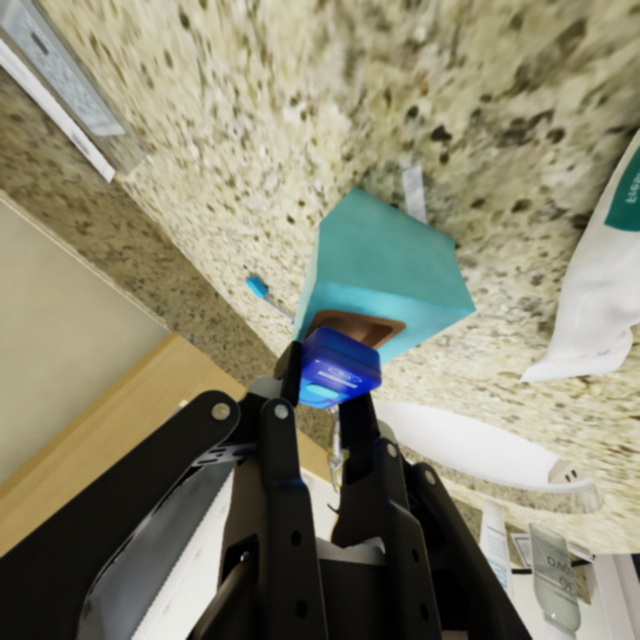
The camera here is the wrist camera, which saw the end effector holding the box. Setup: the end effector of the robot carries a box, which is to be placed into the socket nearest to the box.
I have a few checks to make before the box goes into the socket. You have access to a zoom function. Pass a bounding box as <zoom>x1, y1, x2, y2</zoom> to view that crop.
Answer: <zoom>240, 240, 430, 430</zoom>
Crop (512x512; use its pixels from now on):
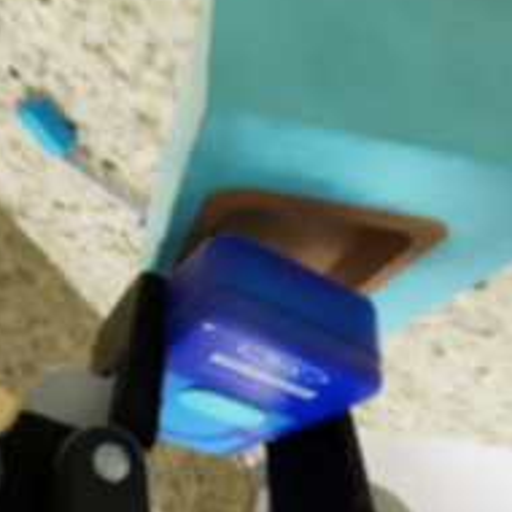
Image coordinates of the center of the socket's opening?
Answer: (277, 278)
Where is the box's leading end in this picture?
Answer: (229, 322)
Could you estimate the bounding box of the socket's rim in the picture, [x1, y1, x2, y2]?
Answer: [171, 202, 426, 326]
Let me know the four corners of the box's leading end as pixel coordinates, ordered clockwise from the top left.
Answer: (101, 338), (222, 219), (388, 302), (233, 389)
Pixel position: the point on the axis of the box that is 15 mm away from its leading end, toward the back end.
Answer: (221, 387)
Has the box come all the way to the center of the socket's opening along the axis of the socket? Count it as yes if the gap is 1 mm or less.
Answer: no
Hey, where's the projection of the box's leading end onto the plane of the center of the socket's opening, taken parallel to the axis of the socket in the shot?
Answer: (230, 276)
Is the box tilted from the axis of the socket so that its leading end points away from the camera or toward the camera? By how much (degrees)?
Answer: away, 12 deg
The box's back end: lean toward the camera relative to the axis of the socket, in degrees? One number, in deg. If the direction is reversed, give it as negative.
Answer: 12
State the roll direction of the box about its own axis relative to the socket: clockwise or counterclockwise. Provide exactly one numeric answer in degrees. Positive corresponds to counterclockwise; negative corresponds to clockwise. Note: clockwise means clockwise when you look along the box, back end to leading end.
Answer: -17
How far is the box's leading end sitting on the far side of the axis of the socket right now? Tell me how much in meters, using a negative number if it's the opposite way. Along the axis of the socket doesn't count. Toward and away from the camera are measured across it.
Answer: -0.001
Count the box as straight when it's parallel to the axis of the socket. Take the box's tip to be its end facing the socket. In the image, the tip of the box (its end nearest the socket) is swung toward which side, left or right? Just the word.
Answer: right
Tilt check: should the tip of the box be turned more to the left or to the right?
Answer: left
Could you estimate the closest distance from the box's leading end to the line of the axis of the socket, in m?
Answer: 0.011 m
